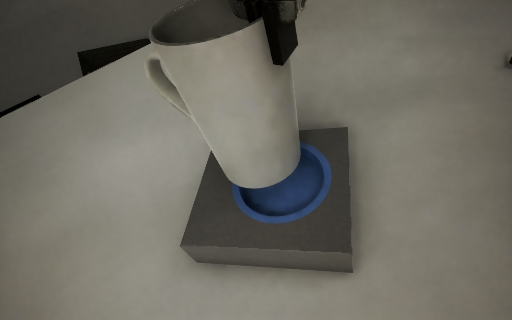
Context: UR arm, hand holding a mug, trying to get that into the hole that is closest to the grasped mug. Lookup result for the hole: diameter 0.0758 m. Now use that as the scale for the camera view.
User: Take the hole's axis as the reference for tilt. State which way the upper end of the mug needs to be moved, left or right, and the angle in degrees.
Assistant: Left, 3 degrees
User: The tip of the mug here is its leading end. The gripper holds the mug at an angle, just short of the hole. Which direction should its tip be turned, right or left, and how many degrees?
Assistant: Right, 3 degrees
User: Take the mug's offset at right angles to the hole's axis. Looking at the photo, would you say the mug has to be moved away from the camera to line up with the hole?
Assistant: No
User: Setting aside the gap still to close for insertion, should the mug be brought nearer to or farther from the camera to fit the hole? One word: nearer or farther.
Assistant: nearer
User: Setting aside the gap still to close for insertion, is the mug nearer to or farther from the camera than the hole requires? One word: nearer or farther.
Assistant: farther
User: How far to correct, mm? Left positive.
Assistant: -9.4 mm
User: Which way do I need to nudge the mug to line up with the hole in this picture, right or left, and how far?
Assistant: Right, 9.4 mm
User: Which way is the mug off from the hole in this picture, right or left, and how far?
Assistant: Left, 9.4 mm
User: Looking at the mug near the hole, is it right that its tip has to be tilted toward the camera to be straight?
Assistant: No
